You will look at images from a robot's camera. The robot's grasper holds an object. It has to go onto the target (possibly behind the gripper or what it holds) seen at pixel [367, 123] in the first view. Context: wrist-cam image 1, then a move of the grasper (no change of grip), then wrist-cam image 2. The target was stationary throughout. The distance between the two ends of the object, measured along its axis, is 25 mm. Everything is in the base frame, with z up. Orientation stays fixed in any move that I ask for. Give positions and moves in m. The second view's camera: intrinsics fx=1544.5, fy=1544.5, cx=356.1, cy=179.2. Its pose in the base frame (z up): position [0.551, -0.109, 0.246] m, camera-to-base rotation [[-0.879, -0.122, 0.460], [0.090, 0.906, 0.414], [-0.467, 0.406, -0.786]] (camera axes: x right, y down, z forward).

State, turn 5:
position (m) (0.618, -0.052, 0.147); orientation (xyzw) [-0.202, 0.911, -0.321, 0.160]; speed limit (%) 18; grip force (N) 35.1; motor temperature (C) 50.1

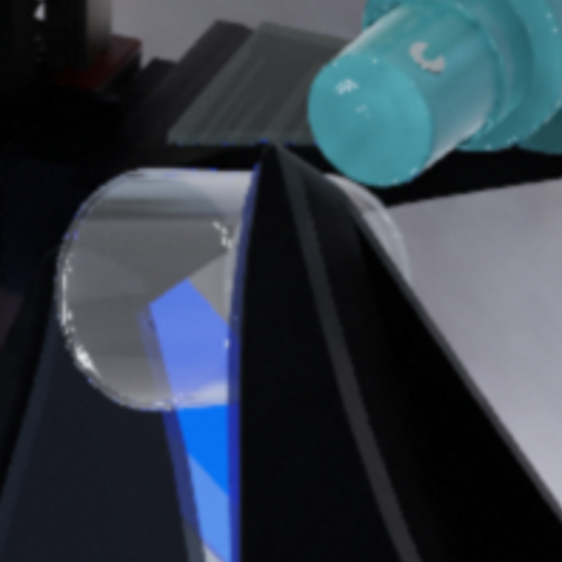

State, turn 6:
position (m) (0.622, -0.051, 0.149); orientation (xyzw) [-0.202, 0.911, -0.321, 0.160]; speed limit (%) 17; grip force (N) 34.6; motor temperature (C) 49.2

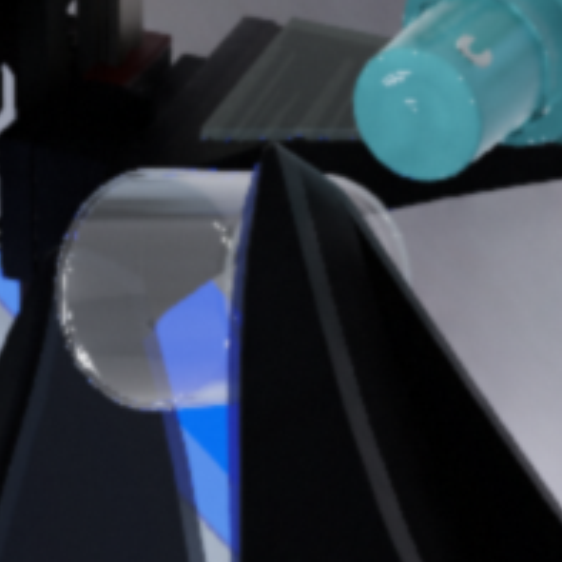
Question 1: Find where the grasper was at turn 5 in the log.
(0.618, -0.052, 0.147)
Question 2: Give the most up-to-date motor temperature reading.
49.2 C
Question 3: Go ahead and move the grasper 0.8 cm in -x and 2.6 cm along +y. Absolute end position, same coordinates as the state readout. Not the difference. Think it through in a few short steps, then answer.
Now at (0.622, -0.051, 0.149)
Move by (-0.008, 0.026, 0.000)
x: 0.622 - 0.008 = 0.614
y: -0.051 + 0.026 = -0.025
z: 0.149 + 0.000 = 0.149
Answer: (0.614, -0.025, 0.149)
